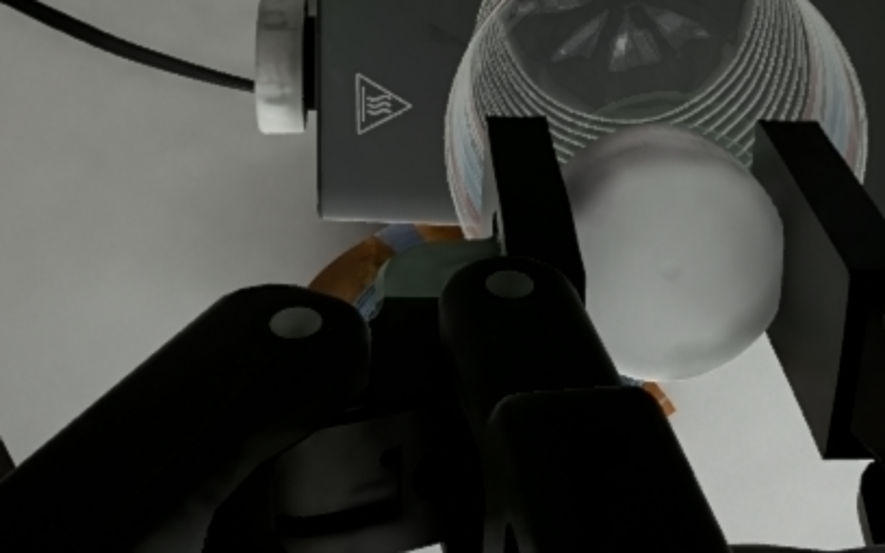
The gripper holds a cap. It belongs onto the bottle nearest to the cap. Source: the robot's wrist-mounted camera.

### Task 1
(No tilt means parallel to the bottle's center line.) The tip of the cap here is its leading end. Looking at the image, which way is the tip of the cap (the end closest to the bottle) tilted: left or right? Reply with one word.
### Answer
left

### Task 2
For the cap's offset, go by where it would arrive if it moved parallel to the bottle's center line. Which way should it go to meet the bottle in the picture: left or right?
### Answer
Right

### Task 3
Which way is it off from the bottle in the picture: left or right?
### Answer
Left

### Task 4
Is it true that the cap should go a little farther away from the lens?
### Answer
Yes

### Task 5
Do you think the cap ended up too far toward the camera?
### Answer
Yes
